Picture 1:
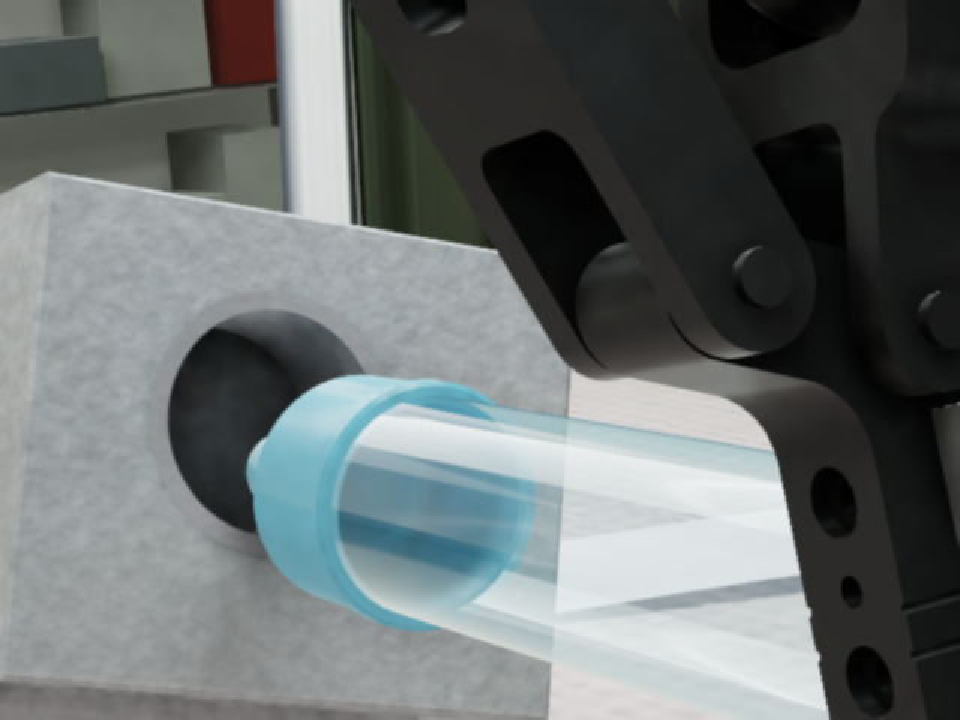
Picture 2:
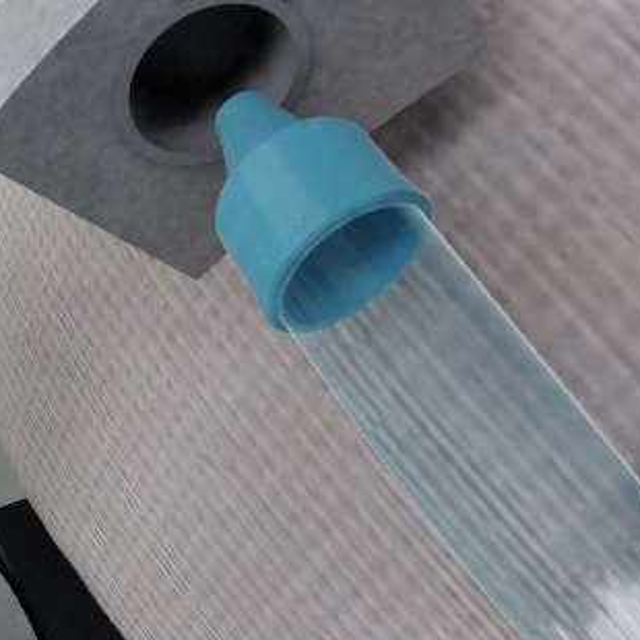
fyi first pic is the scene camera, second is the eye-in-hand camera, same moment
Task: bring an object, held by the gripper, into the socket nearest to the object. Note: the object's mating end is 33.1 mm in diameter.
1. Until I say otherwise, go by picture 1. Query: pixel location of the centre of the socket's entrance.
(274, 422)
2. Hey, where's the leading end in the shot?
(278, 469)
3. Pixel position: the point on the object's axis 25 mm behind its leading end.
(353, 488)
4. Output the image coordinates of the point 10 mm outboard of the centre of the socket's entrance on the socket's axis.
(301, 417)
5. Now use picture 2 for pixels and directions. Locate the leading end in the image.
(238, 111)
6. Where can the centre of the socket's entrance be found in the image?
(214, 82)
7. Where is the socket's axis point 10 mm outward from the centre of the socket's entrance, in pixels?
(226, 107)
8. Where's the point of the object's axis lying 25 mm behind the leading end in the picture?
(292, 185)
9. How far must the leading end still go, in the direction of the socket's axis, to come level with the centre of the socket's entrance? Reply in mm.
3.5 mm
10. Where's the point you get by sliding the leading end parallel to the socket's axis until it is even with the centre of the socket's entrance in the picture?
(234, 102)
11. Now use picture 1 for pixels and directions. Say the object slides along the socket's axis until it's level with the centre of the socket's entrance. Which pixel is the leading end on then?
(268, 471)
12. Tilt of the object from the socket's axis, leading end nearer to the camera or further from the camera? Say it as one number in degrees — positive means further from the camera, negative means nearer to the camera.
-1
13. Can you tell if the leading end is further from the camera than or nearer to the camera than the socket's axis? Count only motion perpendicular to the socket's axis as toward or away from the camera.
Nearer
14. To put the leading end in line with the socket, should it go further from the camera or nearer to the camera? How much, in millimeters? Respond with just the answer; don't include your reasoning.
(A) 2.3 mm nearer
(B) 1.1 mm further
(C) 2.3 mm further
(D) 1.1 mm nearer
C
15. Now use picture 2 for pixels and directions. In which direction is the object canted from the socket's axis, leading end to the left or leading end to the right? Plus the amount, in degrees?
Left, 6 degrees
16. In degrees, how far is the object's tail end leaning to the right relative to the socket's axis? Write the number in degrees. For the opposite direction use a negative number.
6
